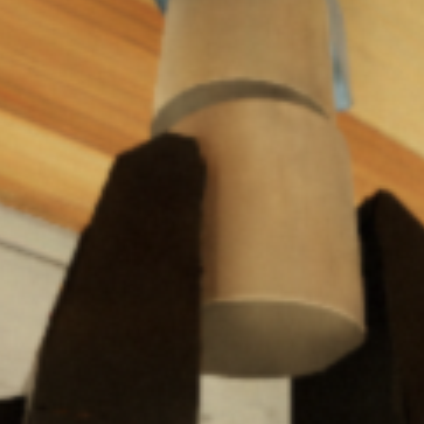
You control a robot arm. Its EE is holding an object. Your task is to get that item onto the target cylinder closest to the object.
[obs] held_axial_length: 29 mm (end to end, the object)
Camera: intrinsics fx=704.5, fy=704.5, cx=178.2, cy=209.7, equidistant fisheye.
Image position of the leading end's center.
(254, 159)
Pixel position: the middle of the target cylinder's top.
(243, 143)
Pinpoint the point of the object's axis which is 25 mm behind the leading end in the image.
(255, 315)
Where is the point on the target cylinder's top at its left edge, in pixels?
(148, 140)
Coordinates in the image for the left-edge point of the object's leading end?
(159, 158)
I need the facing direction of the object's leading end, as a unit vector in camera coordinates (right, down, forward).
[0.05, -0.85, 0.53]
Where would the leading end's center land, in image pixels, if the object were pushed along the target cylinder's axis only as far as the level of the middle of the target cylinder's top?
(255, 142)
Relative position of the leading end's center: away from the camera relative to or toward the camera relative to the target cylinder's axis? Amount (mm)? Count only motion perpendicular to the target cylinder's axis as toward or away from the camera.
Toward, 0.3 mm
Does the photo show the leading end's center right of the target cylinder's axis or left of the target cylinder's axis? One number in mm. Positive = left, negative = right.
-1.8
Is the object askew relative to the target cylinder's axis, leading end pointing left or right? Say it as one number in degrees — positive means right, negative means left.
-2
